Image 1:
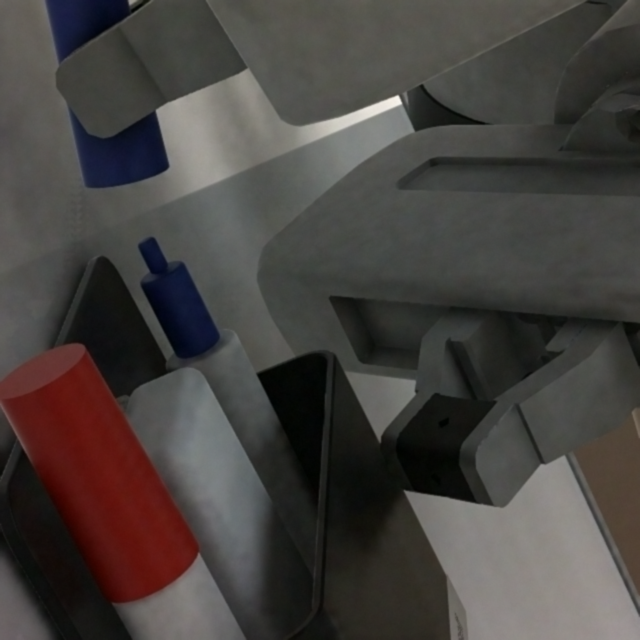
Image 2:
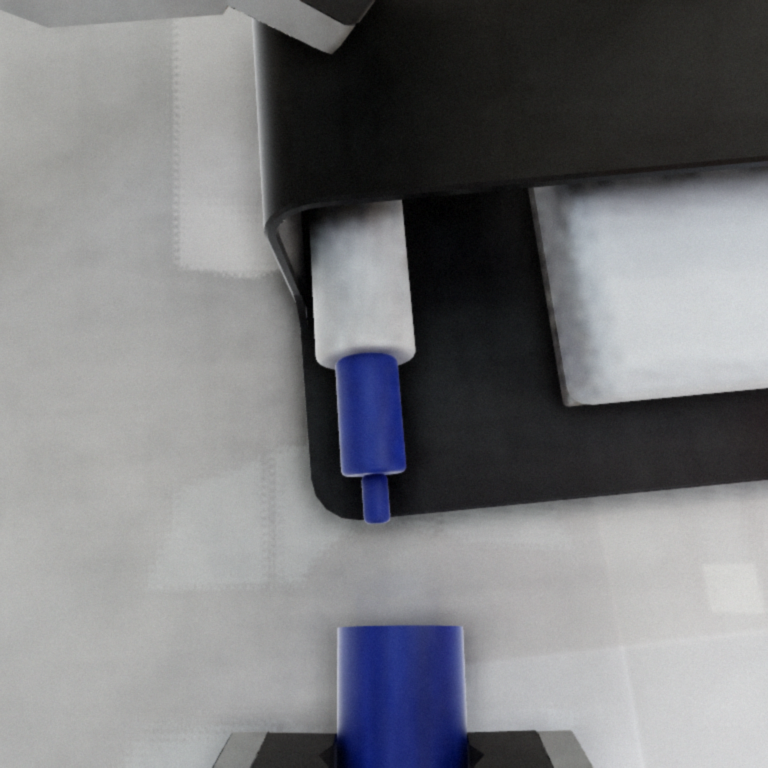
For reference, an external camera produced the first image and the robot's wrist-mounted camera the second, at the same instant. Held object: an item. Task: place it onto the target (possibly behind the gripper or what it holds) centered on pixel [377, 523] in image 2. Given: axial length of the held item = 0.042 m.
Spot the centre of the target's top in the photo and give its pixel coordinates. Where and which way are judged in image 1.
(144, 239)
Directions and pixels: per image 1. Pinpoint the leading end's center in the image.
(126, 175)
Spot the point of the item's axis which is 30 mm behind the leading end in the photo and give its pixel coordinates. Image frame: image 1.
(95, 38)
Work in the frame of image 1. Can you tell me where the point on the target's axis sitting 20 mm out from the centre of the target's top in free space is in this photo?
(102, 160)
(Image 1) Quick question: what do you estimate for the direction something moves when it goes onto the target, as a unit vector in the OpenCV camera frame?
[0.42, 0.84, 0.33]
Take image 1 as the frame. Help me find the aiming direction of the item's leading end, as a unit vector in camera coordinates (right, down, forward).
[0.19, 0.94, 0.29]
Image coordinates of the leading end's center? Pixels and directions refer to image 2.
(400, 627)
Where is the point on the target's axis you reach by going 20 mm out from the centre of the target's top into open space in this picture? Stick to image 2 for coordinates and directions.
(388, 654)
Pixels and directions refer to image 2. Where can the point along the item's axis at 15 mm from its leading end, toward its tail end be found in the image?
(402, 744)
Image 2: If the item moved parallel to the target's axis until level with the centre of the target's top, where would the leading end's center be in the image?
(390, 523)
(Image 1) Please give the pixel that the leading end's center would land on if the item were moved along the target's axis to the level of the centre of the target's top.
(158, 236)
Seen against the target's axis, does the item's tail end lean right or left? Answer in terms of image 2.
Left
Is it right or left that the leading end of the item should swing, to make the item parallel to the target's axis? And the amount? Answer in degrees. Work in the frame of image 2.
Left, 5°
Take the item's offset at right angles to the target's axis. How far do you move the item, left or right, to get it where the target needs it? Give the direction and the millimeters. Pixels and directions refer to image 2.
2.1 mm left
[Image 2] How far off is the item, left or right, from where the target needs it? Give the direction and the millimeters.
2.1 mm right
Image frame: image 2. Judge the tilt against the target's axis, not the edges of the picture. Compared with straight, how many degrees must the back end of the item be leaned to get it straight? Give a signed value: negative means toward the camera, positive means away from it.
+14°
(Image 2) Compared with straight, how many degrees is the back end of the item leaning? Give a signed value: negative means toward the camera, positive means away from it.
-14°
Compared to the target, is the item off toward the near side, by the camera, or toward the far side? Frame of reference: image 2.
Toward the near side, 3.8 mm.
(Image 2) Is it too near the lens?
Yes
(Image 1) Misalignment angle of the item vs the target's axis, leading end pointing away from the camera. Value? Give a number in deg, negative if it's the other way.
-1
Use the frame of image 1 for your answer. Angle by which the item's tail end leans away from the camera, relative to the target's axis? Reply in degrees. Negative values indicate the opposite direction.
1
